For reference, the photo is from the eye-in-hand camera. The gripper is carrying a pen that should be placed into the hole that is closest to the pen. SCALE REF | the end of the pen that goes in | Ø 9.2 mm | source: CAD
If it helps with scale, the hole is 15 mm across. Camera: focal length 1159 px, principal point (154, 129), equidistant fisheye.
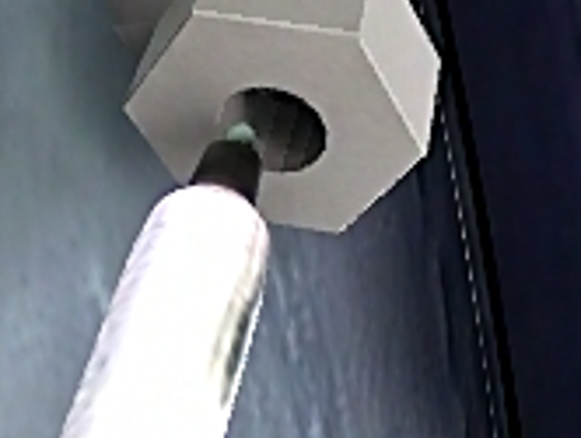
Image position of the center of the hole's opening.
(270, 131)
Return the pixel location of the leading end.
(243, 128)
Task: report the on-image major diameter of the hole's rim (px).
113
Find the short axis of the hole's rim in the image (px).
81
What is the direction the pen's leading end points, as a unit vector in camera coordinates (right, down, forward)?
[0.27, -0.67, 0.70]
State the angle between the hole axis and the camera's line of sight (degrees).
44
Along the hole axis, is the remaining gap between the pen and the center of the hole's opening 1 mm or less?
yes
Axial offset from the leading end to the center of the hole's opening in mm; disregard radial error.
0.1 mm
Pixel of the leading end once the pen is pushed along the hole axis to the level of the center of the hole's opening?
(243, 127)
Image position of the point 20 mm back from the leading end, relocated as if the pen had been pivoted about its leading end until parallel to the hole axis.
(207, 238)
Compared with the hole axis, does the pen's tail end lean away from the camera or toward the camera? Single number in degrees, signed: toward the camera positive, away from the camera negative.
0
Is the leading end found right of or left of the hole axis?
left
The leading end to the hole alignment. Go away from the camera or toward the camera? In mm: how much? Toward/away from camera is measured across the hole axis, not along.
0.8 mm toward
